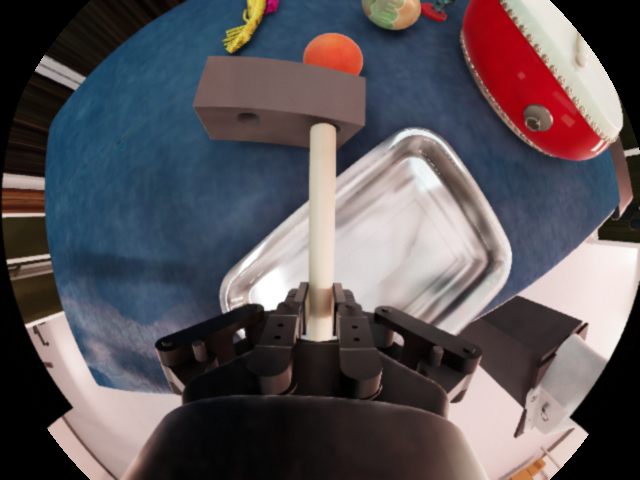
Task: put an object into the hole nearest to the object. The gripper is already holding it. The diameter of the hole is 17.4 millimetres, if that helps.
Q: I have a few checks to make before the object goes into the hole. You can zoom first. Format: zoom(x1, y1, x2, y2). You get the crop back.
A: zoom(250, 90, 380, 220)
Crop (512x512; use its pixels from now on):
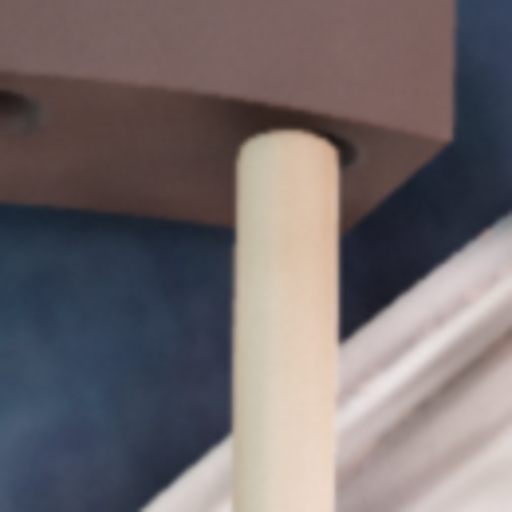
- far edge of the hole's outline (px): (306, 170)
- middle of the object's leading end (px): (288, 140)
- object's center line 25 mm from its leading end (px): (286, 283)
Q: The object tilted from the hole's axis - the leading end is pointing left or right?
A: left
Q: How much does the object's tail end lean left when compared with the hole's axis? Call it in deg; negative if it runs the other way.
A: -3
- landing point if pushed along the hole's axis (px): (289, 128)
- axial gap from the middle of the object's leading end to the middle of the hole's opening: 2 mm
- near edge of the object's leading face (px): (289, 125)
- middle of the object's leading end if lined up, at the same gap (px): (307, 163)
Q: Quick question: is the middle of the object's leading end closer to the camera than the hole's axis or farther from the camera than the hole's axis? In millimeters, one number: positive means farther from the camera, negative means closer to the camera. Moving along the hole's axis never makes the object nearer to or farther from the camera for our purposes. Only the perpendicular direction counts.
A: -9
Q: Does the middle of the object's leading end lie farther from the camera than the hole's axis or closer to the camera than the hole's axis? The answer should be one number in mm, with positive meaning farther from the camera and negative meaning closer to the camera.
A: -9
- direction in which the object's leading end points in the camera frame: [0.01, -0.99, -0.16]
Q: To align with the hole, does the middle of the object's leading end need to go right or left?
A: right
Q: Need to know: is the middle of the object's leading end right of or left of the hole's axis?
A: left
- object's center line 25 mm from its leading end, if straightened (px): (277, 280)
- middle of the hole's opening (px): (308, 151)
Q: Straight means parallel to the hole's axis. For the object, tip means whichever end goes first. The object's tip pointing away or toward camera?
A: toward
